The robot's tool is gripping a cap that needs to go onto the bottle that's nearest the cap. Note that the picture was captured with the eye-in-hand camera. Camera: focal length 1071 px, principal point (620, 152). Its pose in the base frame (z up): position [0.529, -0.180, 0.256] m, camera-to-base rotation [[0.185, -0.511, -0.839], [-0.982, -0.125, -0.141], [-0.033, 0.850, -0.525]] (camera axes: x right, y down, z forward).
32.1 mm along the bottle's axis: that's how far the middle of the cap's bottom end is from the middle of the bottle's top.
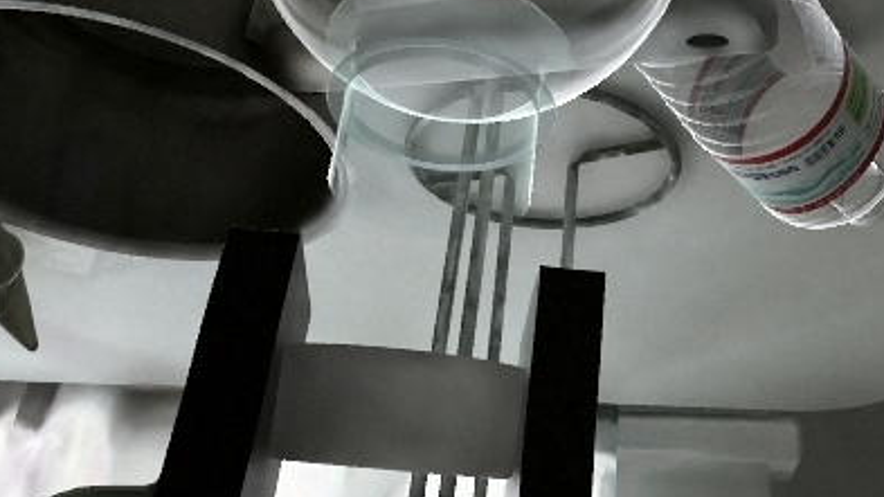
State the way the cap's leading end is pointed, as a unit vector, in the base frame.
[0.26, 0.00, -0.97]

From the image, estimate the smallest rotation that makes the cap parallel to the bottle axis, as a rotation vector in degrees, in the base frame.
[0, 15, 0]

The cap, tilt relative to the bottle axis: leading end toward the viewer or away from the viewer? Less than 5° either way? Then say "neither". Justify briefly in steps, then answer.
If it were straight, the cap would be seen about 70° from end-on
It's seen about 85° from end-on
Its tail end leans 85 - 70 = 15° away from the viewer, so its leading end points toward the viewer
Answer: Toward
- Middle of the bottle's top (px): (442, 115)
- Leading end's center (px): (407, 361)
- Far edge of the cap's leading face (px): (405, 371)
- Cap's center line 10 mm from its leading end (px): (394, 456)
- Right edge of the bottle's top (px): (554, 132)
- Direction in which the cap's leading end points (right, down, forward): [0.08, -0.95, 0.29]
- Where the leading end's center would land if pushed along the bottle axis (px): (442, 115)
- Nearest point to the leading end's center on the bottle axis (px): (406, 361)
